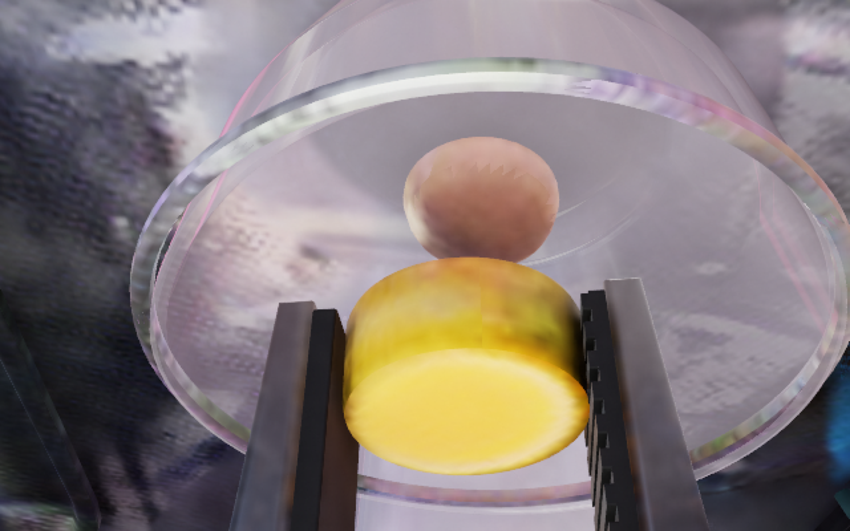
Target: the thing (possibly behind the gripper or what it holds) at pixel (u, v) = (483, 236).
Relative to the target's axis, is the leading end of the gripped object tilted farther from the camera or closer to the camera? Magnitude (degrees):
0°
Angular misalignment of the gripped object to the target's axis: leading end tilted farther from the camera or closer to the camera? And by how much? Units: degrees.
0°
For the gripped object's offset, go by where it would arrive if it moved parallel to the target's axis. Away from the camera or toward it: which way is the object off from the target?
toward
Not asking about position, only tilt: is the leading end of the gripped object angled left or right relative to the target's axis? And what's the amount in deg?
0°
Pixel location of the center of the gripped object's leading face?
(464, 329)
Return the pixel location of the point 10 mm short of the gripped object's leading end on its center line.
(463, 391)
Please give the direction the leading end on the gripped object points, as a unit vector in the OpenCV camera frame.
[0.03, -0.76, 0.65]
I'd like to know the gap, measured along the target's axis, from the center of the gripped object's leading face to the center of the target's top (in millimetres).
19.2 mm
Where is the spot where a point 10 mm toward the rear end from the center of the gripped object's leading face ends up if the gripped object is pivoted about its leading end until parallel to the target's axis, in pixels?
(464, 391)
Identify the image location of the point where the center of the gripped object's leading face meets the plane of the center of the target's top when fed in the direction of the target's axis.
(464, 226)
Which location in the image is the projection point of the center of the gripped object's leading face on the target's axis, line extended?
(485, 338)
